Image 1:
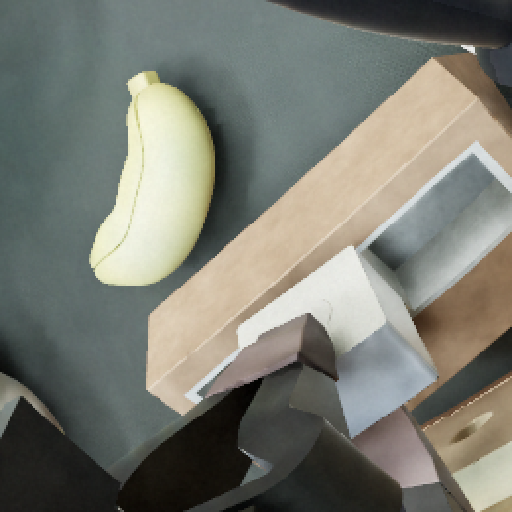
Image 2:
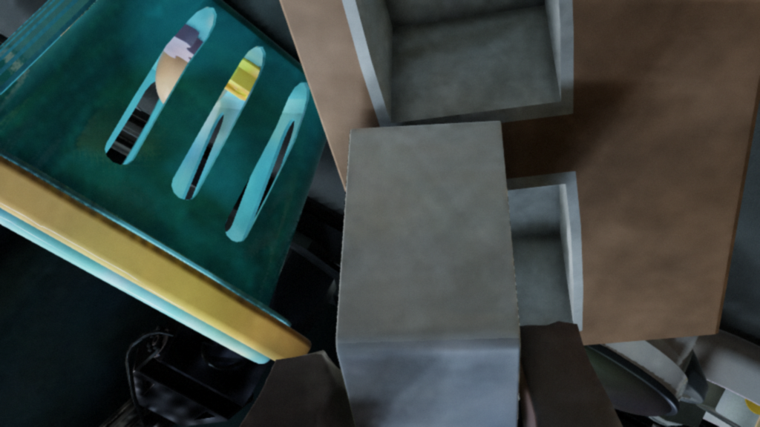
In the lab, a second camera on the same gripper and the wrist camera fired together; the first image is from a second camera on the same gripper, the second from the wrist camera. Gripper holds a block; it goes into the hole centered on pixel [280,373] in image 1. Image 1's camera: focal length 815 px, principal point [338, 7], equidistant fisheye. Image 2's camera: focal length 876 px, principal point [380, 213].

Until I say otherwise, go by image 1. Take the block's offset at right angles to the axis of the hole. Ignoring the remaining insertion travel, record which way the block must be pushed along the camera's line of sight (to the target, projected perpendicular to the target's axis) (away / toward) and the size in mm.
Away, 19.0 mm
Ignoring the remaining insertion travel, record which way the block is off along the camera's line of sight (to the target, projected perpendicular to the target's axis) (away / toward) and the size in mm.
Toward, 19.0 mm
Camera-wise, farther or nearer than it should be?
Nearer
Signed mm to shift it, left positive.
13.9 mm
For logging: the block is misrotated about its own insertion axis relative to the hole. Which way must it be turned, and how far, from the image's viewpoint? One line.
counterclockwise 5.5 degrees
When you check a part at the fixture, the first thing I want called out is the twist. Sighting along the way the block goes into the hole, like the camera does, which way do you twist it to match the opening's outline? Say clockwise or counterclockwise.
counterclockwise
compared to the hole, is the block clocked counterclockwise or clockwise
clockwise
